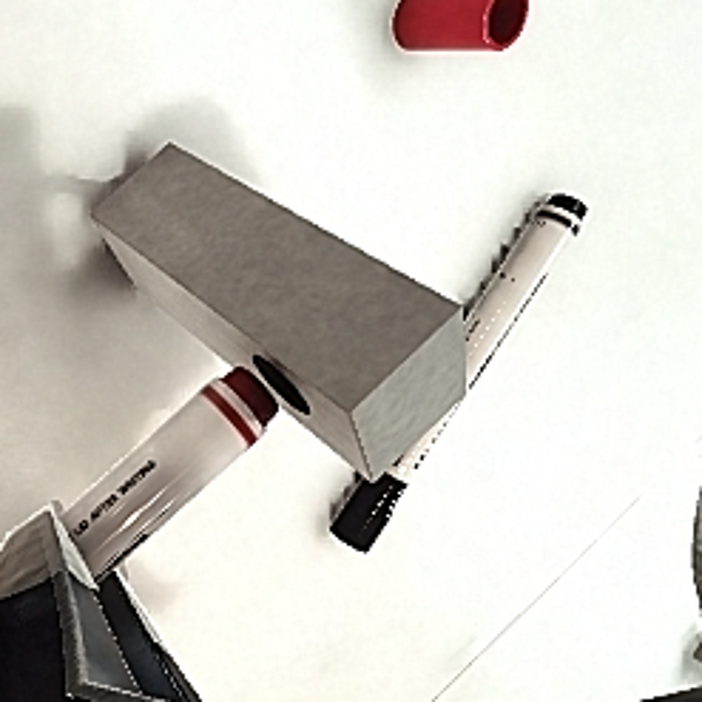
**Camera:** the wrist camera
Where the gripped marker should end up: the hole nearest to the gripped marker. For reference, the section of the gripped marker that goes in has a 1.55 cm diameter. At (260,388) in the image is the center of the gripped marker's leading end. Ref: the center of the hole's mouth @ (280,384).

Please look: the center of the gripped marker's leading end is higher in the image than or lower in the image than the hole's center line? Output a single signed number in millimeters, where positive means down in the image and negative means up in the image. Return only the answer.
-2.2
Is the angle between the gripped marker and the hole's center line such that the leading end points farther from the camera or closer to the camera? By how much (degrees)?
Closer, 1°
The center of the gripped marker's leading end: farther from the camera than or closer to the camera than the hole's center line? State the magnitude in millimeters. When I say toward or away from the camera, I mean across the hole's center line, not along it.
Hard to tell from this view: probably between 2.0 mm closer and 10.0 mm farther. I'd look again from closer, or from another side.
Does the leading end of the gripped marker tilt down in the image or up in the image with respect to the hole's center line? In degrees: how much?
Down, 1°
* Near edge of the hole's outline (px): (287,378)
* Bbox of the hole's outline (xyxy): [251, 354, 310, 414]
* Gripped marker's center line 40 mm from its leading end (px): (111,521)
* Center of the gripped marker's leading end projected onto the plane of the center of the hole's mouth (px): (270,378)
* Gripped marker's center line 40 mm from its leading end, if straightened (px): (114,525)
